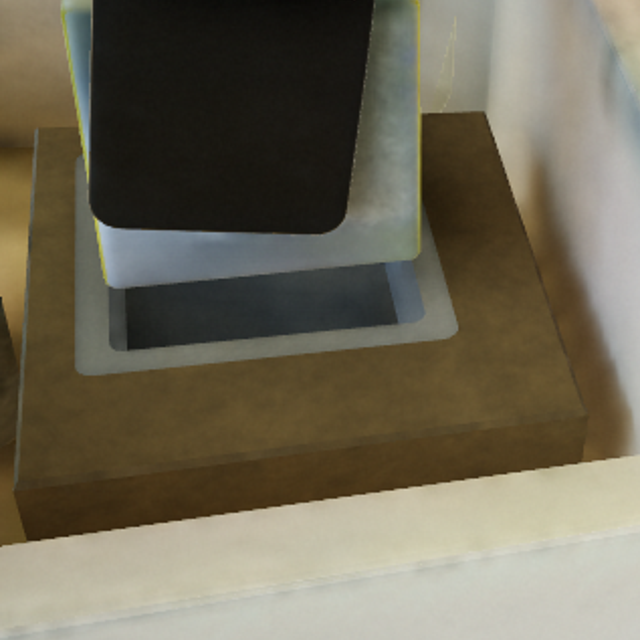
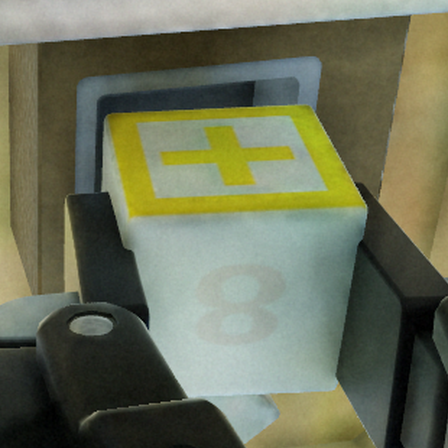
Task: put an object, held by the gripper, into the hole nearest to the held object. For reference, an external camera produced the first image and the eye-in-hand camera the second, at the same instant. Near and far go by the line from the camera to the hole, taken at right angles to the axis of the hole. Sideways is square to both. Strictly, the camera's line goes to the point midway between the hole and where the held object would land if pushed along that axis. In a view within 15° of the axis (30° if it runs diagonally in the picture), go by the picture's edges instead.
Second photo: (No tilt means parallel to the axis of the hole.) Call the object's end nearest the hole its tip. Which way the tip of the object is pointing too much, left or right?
It points too much to the right.
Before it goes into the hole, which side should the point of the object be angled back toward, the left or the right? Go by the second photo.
It should be angled back toward the left.
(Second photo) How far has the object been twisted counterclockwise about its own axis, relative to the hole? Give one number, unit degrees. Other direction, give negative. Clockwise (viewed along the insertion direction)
0
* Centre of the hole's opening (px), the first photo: (261, 241)
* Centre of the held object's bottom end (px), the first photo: (258, 201)
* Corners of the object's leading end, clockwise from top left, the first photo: (105, 144), (380, 127), (422, 263), (102, 295)
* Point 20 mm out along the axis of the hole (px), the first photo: (250, 88)
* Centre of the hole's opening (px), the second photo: (192, 177)
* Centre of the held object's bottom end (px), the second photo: (200, 195)
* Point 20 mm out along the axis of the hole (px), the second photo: (234, 247)
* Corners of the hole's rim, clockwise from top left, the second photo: (97, 93), (300, 76), (278, 253), (91, 271)
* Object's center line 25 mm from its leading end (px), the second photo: (233, 295)
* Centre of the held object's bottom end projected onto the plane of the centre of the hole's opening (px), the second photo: (190, 178)
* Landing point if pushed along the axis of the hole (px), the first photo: (261, 239)
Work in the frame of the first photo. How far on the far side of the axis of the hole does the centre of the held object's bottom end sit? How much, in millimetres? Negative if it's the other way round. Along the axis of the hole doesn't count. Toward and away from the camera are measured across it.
0.4
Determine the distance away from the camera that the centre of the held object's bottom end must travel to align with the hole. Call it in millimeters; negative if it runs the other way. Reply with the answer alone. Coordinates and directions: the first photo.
-0.4
